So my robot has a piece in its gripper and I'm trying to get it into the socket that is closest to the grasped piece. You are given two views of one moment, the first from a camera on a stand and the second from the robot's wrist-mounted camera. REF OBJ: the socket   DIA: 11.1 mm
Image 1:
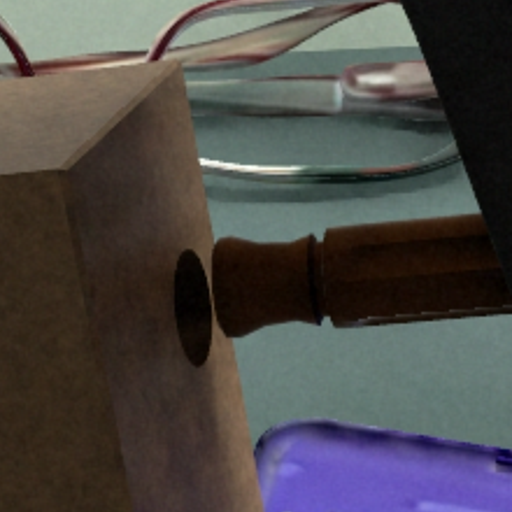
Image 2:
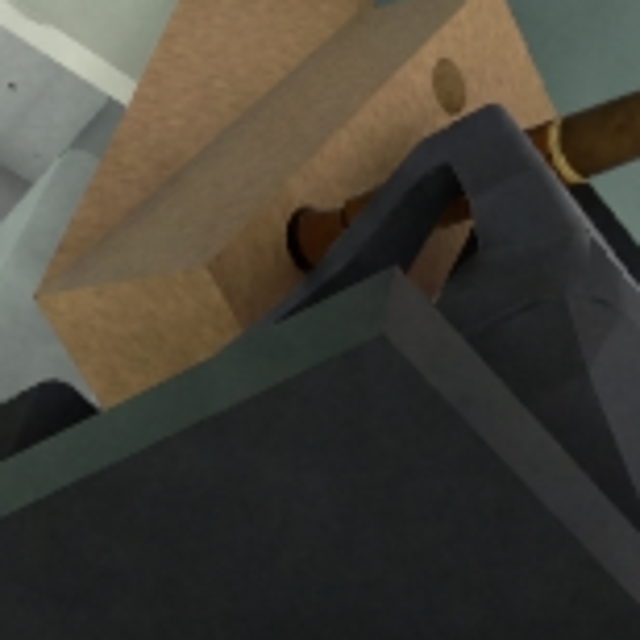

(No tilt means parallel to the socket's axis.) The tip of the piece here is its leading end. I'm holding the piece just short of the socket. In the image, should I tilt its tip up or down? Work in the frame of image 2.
Up
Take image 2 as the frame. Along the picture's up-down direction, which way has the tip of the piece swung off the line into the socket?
Downward
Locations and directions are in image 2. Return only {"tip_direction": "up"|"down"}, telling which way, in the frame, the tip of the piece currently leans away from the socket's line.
{"tip_direction": "down"}
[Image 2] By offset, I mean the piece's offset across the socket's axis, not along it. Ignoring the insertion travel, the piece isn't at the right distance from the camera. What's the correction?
Move it farther from the camera.
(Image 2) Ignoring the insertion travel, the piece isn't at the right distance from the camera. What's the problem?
It's too close to the camera.
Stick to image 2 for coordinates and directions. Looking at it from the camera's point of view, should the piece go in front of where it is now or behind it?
behind
